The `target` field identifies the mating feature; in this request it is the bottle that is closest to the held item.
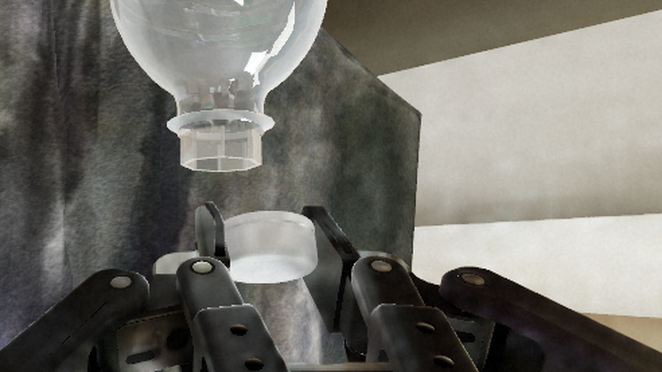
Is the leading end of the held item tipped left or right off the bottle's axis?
Left
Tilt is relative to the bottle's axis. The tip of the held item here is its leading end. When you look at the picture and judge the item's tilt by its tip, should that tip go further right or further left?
The tip should go further right.
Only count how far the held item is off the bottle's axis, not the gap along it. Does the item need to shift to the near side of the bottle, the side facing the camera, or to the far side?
near
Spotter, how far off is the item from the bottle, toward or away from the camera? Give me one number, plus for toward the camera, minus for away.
-5.9 mm
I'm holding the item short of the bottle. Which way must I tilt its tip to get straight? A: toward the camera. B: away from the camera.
A
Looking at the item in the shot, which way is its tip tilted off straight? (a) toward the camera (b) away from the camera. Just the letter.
b
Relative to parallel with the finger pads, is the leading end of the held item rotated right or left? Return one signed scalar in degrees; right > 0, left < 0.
1
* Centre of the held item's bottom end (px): (264, 230)
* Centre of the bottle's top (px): (221, 164)
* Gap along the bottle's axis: 18.7 mm
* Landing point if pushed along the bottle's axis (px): (262, 167)
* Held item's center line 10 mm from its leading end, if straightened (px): (264, 264)
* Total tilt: 18°
